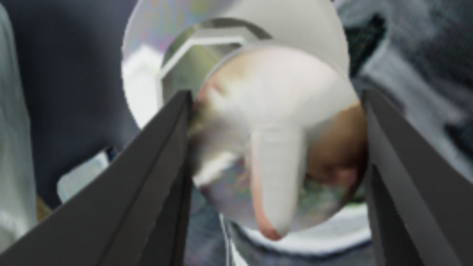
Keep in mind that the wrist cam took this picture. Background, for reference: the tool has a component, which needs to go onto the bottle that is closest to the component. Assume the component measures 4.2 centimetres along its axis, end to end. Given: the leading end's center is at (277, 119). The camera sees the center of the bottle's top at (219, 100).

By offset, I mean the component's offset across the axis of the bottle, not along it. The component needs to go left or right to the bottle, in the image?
Left
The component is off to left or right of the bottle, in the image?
Right
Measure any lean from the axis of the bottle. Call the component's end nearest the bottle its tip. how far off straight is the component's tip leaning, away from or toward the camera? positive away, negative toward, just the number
+2°
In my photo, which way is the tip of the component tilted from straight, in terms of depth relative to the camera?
Away from the camera
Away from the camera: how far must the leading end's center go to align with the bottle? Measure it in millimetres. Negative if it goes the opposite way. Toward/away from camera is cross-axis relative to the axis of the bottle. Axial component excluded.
-0.3
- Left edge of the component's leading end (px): (196, 101)
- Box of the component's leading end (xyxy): [195, 38, 359, 199]
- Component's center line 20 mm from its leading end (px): (276, 160)
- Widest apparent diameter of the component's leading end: 165 px
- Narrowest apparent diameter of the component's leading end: 160 px
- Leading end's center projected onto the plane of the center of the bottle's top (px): (277, 114)
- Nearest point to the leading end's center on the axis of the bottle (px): (217, 105)
